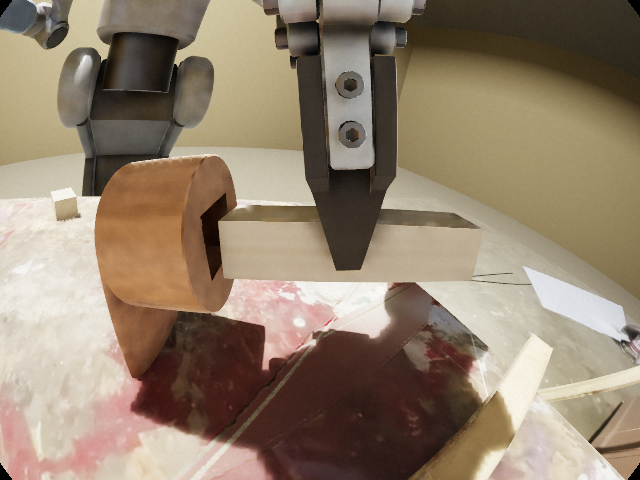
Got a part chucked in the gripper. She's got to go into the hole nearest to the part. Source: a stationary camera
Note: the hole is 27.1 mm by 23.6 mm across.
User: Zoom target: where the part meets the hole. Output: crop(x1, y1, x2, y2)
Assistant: crop(120, 20, 510, 410)
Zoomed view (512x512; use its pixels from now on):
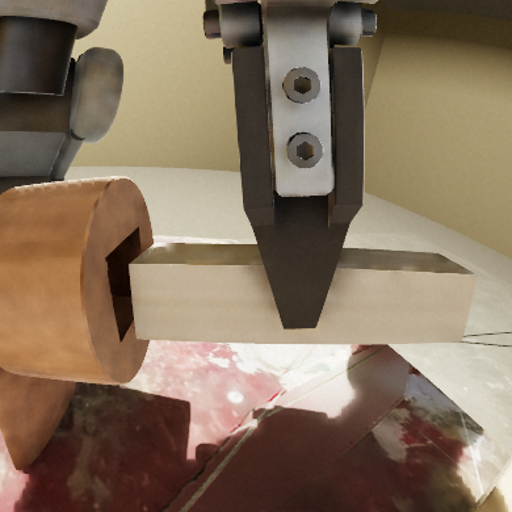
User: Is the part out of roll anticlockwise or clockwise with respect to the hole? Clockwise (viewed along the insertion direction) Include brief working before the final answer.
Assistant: Across its leading end, its midline runs from (143, 251) to (148, 320)
Matched to the hole, that would run from (142, 252) to (149, 318)
So it's rolled about 6° clockwise
So: Clockwise
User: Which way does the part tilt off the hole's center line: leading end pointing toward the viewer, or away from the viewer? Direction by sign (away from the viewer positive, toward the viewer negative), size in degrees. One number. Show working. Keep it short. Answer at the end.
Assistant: Leading end at (145, 287)
50 mm back along its center line: (337, 292)
If it were straight, that would be at (337, 288)
The difference has a component of 0.4 px toward the viewer
At about 0.94 px/mm, that's 0.4 / 0.94 = 0.4 mm
Its back end leans asin(0.4 / 50) = 0° that way
So: 0
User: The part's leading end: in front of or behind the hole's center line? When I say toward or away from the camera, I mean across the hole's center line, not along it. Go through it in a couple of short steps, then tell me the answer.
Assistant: Leading end at (145, 287), hole at (129, 280)
Gap along the axis ≈ 6.4 mm
Pushed straight in, it lands at (123, 287)
Its miss has a component of 6.1 px toward the viewer
Scale that way ≈ 1.24 px/mm
Offset = 6.1 / 1.24 = 4.9 mm
So: In front
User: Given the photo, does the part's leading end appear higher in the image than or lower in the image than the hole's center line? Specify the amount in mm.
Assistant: Lower, 1.8 mm
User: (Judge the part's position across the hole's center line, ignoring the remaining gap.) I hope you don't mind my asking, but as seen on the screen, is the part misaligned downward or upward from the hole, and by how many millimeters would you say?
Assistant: Downward, 1.8 mm
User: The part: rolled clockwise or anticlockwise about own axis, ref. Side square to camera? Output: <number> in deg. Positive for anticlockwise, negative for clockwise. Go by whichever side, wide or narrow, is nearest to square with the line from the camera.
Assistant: 19
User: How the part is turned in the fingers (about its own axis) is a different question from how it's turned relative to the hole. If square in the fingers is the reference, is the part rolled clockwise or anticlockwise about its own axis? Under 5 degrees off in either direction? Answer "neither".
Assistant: Clockwise
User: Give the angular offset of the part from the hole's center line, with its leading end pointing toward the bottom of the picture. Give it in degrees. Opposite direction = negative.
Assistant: -1
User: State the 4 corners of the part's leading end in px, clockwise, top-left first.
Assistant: (128, 263), (155, 242), (158, 305), (136, 339)
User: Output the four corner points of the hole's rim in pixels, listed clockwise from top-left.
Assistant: (105, 257), (138, 226), (146, 296), (120, 343)
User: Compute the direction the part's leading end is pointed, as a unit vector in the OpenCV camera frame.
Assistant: [-1.00, -0.02, -0.03]
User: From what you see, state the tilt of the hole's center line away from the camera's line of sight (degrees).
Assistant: 70 degrees
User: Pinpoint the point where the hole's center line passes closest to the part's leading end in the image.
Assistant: (150, 280)
